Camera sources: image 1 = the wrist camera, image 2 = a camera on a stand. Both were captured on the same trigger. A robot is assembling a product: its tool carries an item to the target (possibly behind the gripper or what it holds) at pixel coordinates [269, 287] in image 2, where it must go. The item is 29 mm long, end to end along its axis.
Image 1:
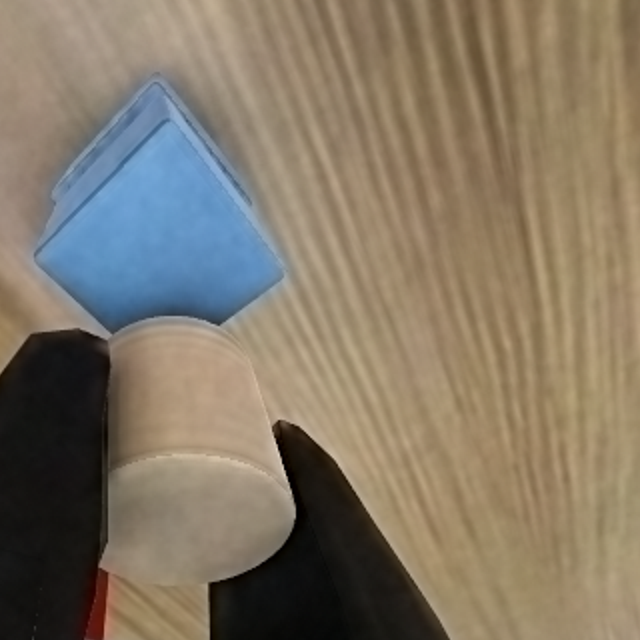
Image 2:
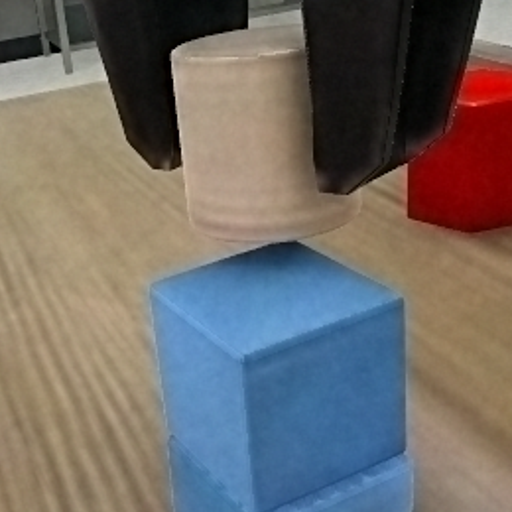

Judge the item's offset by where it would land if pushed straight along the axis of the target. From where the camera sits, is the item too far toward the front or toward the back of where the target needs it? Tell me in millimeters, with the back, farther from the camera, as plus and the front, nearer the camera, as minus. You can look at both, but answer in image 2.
+19.6 mm
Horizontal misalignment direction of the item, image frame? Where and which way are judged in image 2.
right
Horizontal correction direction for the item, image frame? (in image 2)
left
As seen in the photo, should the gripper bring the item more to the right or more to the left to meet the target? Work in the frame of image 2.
It should bring it more to the left.
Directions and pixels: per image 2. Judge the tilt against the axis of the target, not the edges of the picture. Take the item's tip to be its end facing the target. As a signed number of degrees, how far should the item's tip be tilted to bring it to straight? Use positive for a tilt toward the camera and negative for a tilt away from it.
-3.1°
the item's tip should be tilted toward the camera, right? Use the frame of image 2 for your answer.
no
